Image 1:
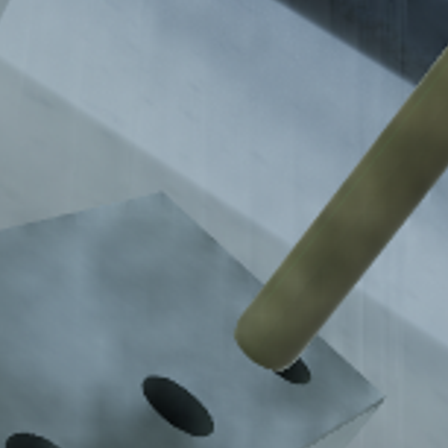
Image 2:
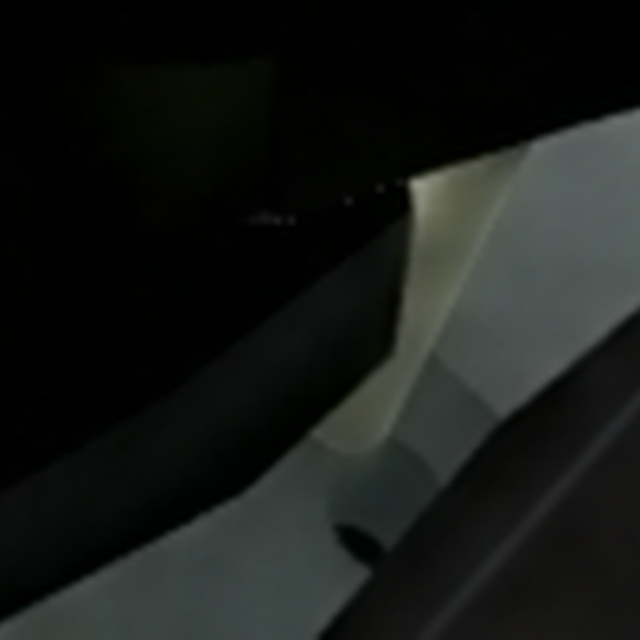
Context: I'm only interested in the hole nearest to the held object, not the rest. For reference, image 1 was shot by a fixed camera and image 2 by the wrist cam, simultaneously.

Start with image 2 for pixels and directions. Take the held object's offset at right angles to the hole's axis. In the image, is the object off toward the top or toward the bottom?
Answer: Top

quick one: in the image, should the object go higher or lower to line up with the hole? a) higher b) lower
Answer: b

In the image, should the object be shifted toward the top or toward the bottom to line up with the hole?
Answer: Toward the bottom

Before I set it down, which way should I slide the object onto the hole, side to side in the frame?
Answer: Right
